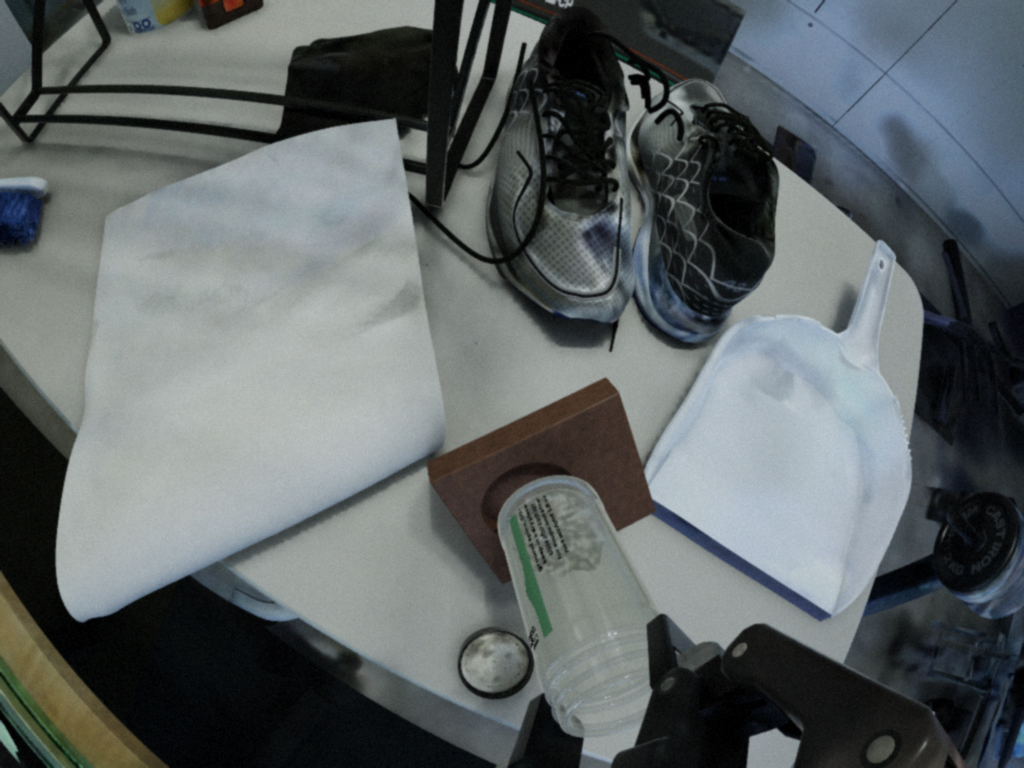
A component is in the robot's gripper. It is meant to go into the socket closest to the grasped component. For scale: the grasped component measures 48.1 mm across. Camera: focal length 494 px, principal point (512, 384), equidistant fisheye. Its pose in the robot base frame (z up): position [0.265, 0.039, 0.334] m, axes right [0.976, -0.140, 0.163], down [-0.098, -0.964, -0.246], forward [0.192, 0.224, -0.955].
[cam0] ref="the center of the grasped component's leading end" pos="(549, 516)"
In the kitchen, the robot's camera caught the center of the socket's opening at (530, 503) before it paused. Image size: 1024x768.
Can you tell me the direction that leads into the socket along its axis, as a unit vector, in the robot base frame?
[0.00, 0.65, -0.76]
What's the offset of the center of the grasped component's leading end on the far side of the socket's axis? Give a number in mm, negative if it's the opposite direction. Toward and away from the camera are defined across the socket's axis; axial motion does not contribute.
-7.8
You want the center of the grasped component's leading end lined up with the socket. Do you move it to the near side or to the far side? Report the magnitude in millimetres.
7.8 mm to the far side
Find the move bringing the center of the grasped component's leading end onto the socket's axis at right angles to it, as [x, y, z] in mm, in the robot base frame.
[-3.2, -7.0, -6.0]
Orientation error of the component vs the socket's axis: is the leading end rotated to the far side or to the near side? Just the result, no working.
far side
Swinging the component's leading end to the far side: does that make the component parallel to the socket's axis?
no
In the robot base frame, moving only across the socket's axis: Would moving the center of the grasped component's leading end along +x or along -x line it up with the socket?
-x
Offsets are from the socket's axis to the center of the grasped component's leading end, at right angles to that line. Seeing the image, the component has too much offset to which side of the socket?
The right
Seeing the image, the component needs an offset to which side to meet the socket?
The left
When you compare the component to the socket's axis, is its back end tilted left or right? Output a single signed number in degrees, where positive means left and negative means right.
+1
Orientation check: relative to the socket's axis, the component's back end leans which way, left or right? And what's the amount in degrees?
1 degree left
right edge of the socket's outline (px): (576, 484)
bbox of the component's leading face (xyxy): [497, 473, 598, 553]
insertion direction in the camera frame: [-0.22, -0.44, 0.87]
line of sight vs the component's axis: 43 degrees
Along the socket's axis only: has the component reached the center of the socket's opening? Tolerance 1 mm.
no
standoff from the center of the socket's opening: 21.3 mm
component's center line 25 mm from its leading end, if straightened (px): (565, 554)
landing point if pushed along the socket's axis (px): (537, 487)
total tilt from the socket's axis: 2 degrees
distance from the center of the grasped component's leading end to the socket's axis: 9.8 mm
